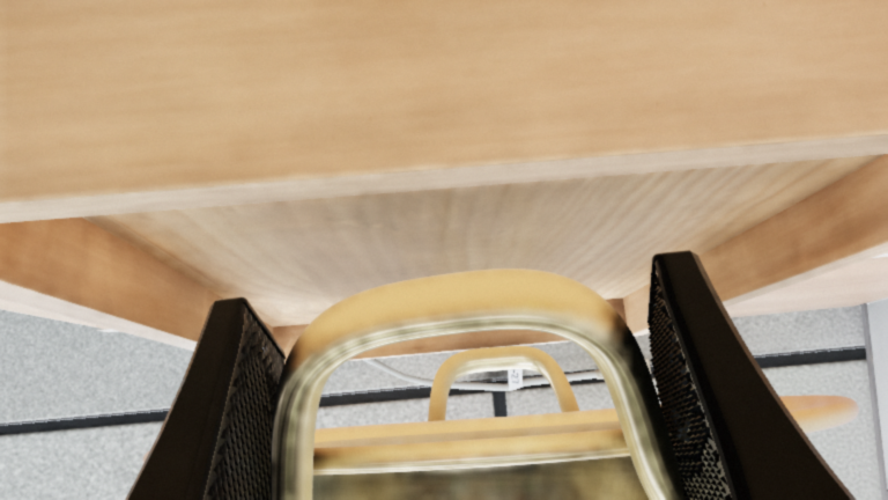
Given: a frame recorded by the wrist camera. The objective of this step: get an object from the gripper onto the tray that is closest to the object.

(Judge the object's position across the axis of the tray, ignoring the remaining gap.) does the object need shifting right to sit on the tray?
no

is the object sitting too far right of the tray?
yes

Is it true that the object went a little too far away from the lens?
Yes

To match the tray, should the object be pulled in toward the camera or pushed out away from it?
Pulled in

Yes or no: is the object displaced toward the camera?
No
